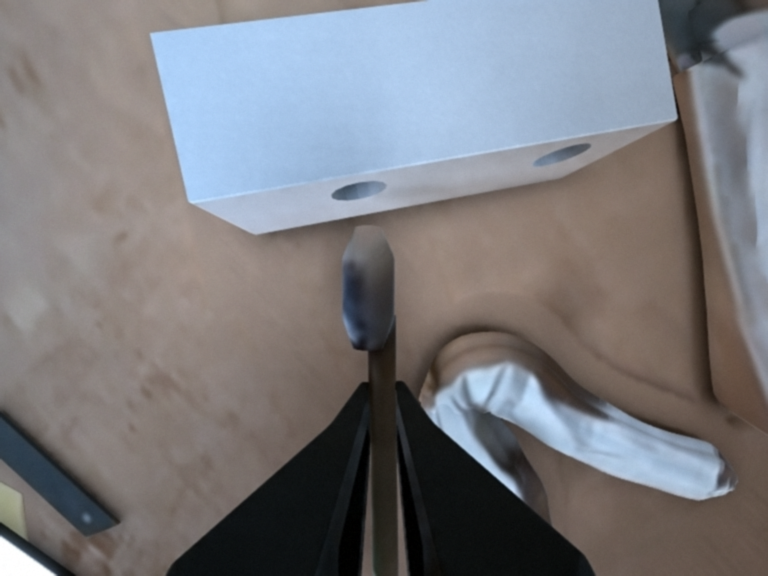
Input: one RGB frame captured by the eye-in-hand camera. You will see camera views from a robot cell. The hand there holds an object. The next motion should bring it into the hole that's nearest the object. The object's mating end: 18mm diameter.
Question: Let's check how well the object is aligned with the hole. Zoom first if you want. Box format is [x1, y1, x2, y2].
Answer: [260, 100, 560, 400]
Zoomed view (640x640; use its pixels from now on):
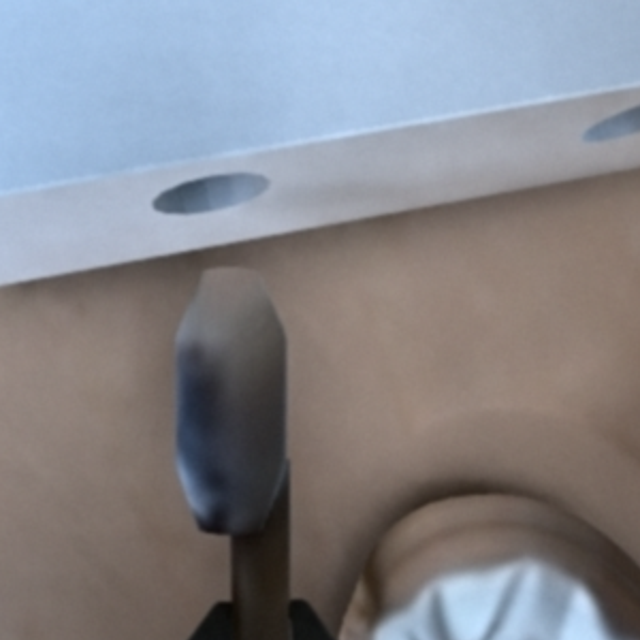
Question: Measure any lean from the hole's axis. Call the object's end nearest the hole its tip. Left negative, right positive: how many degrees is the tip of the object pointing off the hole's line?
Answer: 11°
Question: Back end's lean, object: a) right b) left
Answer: b
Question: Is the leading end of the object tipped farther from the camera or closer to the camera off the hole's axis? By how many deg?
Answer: 1° farther
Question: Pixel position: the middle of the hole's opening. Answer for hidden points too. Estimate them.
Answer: (211, 195)
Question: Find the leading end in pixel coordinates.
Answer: (231, 272)
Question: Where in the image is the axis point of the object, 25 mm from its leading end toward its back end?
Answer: (232, 427)
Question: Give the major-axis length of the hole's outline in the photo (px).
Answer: 120
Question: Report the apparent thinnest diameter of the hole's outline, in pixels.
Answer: 35
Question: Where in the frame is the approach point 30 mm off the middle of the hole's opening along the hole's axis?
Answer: (250, 381)
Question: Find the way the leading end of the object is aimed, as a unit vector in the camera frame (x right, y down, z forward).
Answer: [-0.01, -1.00, -0.02]
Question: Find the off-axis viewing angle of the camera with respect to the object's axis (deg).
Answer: 80
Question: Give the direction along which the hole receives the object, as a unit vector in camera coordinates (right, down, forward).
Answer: [-0.20, -0.98, -0.04]
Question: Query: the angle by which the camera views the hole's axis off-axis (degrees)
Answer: 74
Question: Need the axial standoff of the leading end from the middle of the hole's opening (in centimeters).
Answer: 1.21
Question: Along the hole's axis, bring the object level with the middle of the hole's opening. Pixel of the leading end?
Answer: (215, 197)
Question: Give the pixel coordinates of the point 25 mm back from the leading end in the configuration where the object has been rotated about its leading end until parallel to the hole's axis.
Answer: (262, 424)
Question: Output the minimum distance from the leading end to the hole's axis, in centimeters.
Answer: 0.16
